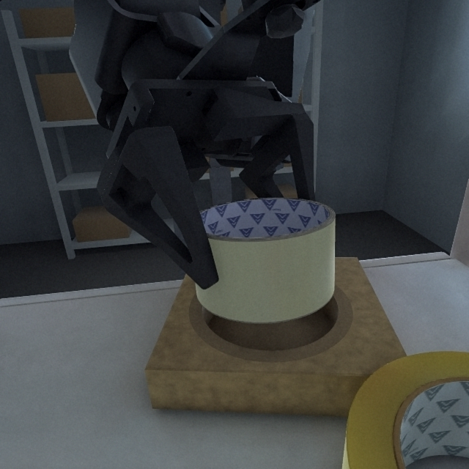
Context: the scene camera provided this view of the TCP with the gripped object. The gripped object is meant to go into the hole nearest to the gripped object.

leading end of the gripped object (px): (264, 285)
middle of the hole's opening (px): (268, 303)
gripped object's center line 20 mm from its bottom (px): (262, 255)
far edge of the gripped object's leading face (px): (264, 259)
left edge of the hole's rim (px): (202, 303)
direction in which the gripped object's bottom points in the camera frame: [0.08, 0.94, 0.32]
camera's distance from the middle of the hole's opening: 23.0 cm
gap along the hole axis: 17.5 mm
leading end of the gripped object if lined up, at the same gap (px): (268, 280)
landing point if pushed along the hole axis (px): (264, 309)
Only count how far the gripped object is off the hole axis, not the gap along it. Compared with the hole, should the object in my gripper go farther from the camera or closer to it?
It should go farther from the camera.
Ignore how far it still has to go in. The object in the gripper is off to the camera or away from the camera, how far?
To the camera, 6.5 mm.
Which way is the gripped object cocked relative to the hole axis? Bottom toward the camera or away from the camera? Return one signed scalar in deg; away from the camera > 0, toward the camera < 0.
-4
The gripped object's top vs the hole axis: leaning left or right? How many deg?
2° left
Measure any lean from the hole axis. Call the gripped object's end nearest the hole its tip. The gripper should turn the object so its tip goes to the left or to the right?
So the tip goes to the left.
